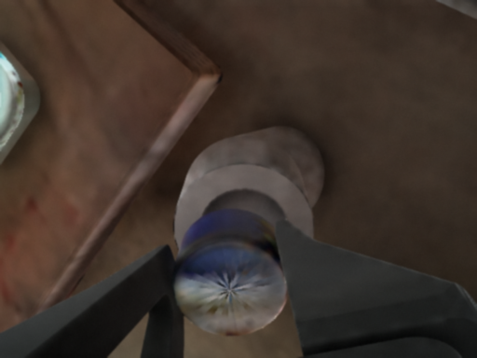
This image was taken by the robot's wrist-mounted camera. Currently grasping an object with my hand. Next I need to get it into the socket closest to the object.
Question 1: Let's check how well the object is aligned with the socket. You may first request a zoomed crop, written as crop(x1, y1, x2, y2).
crop(90, 50, 350, 310)
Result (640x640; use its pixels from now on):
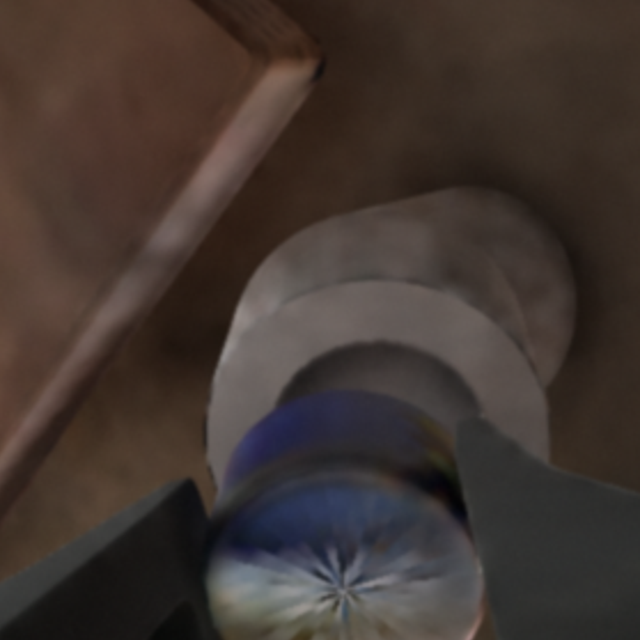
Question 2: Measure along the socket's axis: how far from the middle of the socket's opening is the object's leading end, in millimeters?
33 mm
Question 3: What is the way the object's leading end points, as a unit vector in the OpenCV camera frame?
[0.02, -0.35, 0.94]
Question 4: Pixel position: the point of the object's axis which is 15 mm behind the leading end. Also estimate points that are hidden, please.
[344, 583]
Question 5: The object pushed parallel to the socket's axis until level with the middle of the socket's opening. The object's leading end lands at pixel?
[356, 390]
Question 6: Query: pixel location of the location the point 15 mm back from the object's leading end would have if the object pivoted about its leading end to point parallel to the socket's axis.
[345, 583]
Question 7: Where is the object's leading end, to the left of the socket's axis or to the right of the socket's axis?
Left
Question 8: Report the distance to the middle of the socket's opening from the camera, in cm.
17.3 cm
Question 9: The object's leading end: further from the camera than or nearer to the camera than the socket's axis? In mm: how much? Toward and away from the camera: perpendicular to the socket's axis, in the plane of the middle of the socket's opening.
Nearer, 8 mm
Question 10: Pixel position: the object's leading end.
[349, 509]
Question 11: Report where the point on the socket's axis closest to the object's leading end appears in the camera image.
[375, 570]
